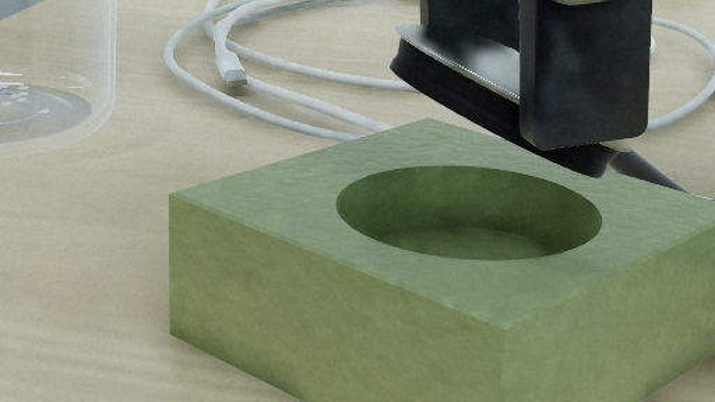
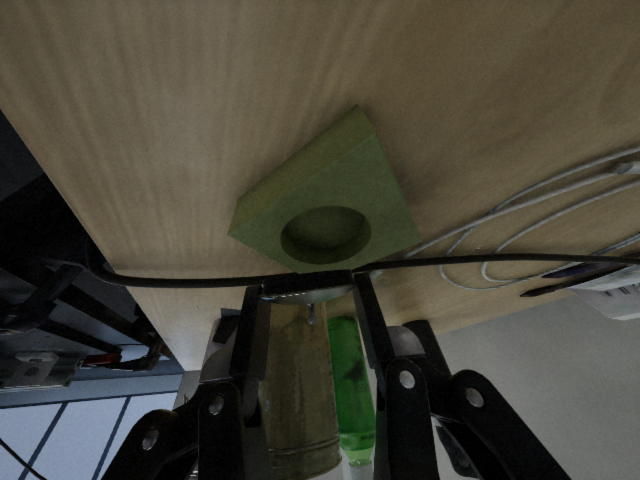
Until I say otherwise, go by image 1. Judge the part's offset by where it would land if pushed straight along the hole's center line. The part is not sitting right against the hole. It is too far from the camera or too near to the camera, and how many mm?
Too near to the camera, by 11.7 mm.
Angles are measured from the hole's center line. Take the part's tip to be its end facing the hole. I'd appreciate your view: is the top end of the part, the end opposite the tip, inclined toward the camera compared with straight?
No
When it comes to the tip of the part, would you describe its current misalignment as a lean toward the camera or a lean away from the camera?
Toward
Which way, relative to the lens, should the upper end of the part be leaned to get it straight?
Toward the lens
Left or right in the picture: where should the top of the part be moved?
Left
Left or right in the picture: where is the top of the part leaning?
Right
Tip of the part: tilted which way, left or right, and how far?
23° to the left
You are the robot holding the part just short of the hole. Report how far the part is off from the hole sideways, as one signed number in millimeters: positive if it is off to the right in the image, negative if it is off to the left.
+3.9 mm
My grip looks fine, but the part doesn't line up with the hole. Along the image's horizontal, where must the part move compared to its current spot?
To the left of it.
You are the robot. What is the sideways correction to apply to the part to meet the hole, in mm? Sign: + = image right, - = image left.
-3.9 mm
